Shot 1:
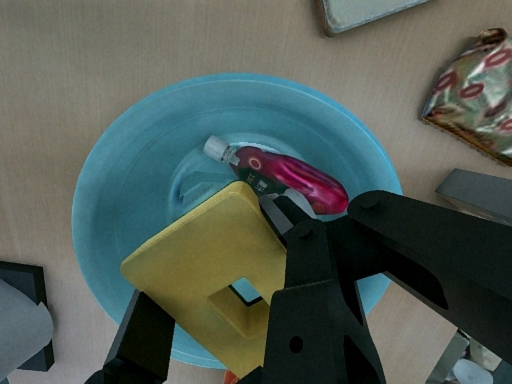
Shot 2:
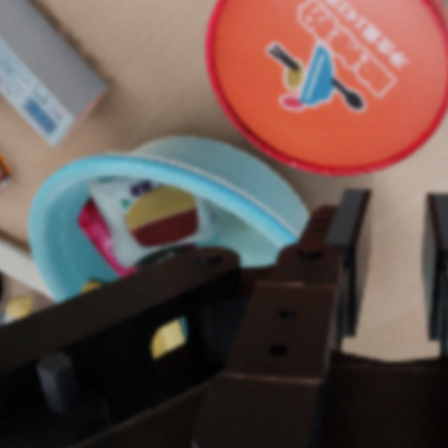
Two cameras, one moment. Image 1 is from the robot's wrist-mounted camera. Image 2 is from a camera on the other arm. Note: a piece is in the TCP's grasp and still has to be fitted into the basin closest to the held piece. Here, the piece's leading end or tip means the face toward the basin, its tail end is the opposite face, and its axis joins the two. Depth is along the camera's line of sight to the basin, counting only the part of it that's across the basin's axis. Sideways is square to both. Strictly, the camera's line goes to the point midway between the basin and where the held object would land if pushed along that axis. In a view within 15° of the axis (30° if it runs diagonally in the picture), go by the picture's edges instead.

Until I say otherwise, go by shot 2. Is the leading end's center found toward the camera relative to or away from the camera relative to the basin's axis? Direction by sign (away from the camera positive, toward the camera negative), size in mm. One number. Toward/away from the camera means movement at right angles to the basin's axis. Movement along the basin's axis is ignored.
10.3
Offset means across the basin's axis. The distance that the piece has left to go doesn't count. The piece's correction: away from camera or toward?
Toward the camera.
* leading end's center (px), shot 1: (245, 273)
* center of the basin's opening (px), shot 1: (242, 251)
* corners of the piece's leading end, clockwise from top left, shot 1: (142, 241), (243, 173), (334, 300), (247, 345)
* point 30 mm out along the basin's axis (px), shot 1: (241, 279)
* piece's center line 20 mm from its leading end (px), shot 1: (245, 301)
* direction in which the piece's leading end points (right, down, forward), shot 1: [-0.03, -0.32, 0.95]
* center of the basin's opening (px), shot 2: (175, 293)
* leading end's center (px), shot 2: (146, 336)
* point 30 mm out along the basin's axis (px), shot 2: (159, 324)
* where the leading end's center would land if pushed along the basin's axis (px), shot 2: (167, 298)
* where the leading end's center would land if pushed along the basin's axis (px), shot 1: (246, 239)
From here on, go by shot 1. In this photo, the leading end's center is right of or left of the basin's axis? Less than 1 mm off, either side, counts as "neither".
right
